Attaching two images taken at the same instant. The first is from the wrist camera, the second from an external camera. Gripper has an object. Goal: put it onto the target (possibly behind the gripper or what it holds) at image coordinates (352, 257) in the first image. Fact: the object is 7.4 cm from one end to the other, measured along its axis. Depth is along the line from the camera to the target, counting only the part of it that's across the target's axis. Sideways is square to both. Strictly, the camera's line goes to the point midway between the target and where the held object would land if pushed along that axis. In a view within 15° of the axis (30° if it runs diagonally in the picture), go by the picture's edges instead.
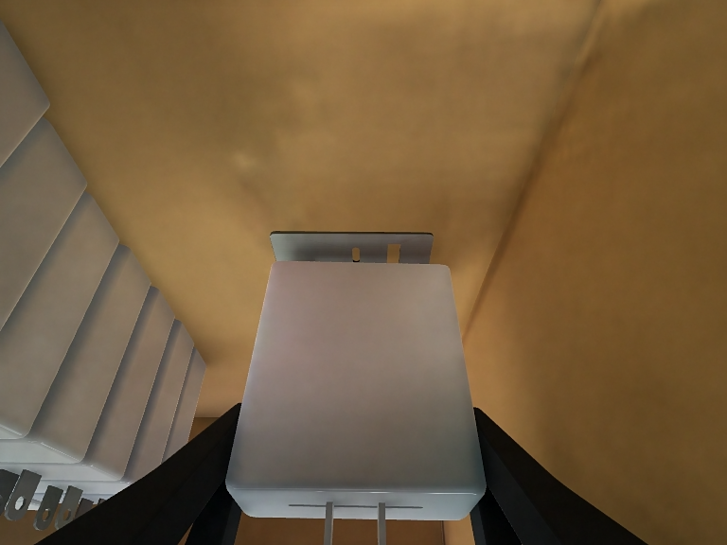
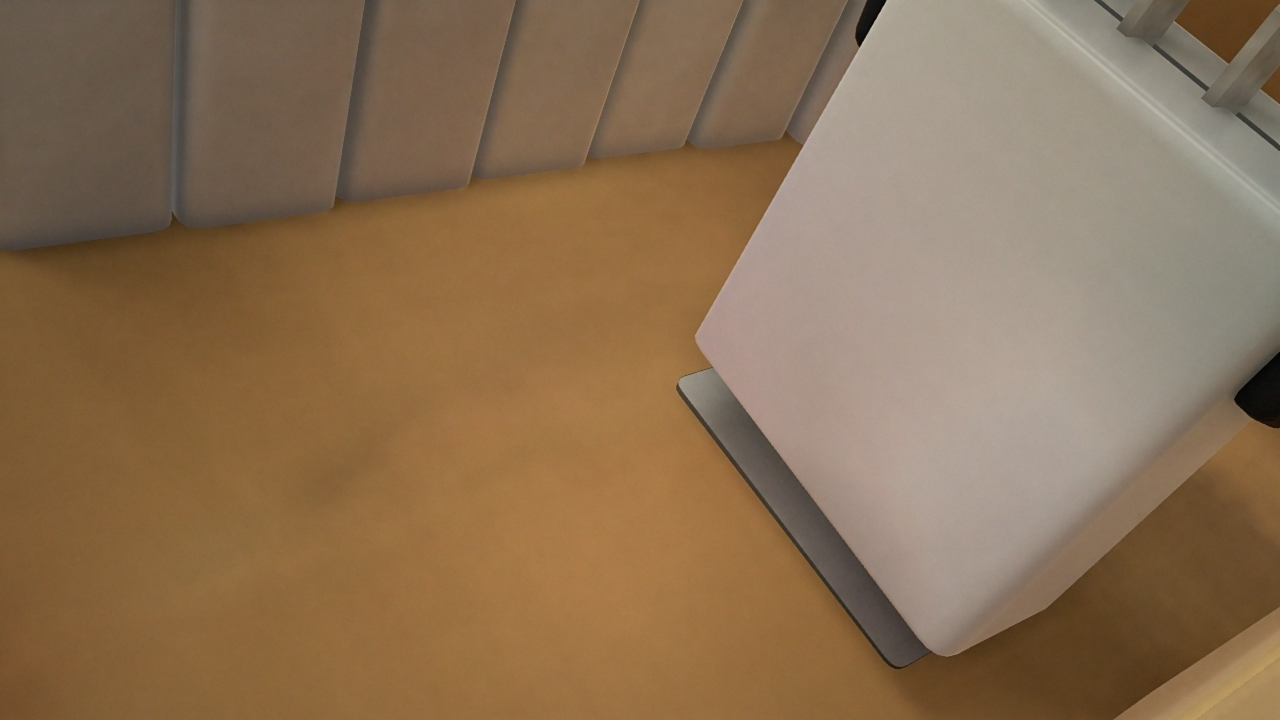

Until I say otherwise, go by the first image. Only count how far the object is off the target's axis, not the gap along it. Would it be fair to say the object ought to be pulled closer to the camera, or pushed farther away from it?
pulled

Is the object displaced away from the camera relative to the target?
Yes

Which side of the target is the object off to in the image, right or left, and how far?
Right, 3 mm

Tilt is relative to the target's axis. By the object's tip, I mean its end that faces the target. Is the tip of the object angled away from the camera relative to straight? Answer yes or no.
yes

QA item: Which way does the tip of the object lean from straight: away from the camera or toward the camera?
The tip leans 5° away from the camera.
